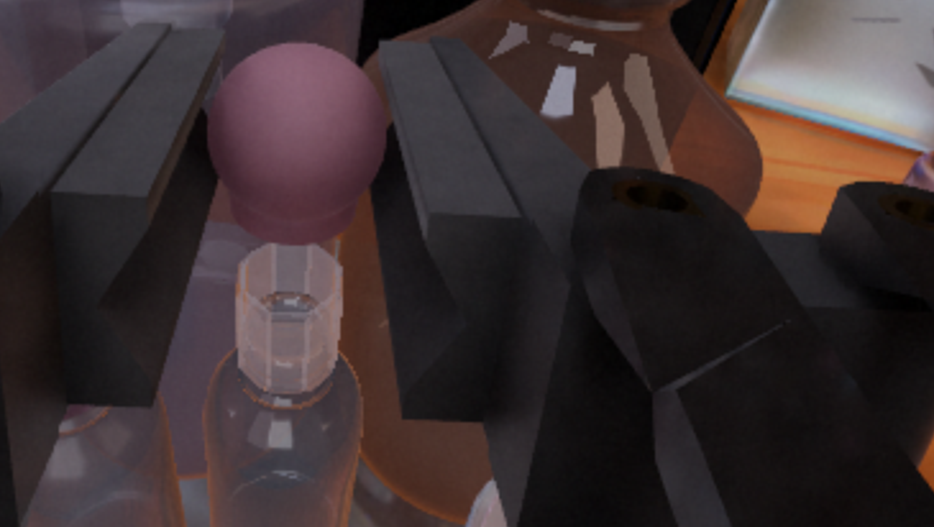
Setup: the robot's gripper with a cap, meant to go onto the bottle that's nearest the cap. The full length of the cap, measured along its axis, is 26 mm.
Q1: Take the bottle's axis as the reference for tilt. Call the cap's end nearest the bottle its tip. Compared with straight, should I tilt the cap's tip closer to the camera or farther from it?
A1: Farther from the camera.

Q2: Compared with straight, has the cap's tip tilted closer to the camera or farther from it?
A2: Closer to the camera.

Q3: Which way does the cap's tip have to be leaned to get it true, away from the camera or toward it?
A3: Away
